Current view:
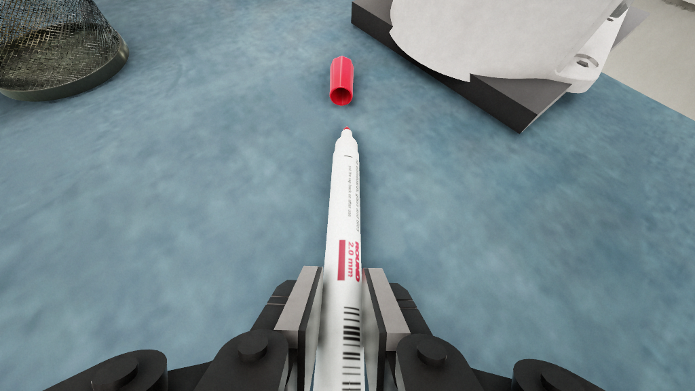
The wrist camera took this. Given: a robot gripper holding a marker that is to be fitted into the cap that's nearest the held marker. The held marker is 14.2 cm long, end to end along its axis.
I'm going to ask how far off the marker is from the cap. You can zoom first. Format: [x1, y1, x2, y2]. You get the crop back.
[300, 70, 430, 200]
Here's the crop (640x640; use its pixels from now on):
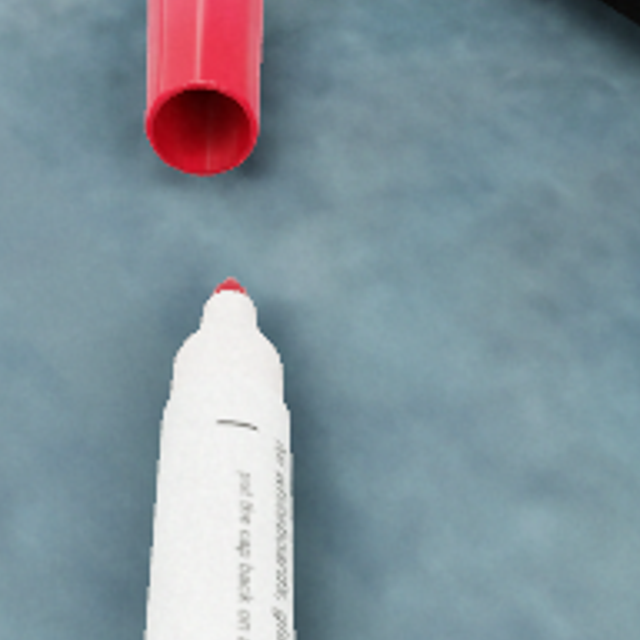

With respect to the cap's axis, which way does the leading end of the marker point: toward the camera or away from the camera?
away

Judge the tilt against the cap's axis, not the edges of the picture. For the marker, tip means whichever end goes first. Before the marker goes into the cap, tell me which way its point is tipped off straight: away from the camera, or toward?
Away

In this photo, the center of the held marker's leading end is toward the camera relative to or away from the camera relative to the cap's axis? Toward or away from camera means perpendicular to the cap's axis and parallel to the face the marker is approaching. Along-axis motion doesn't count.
away

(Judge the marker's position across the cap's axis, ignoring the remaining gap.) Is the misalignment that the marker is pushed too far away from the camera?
Yes

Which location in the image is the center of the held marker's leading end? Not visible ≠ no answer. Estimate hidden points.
(230, 283)

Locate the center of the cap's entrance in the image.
(201, 131)

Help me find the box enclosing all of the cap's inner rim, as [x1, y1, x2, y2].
[152, 88, 251, 171]

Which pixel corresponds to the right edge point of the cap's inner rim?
(251, 132)

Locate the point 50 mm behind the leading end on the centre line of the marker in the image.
(221, 583)

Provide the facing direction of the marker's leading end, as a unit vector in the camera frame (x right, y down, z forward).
[0.02, -0.79, 0.62]

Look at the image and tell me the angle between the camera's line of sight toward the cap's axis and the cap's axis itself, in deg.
39°

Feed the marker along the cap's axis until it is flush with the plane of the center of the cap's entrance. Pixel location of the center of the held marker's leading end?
(232, 152)

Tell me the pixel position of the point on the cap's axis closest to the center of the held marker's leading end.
(197, 262)

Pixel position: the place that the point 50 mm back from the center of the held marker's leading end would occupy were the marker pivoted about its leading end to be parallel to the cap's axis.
(225, 627)
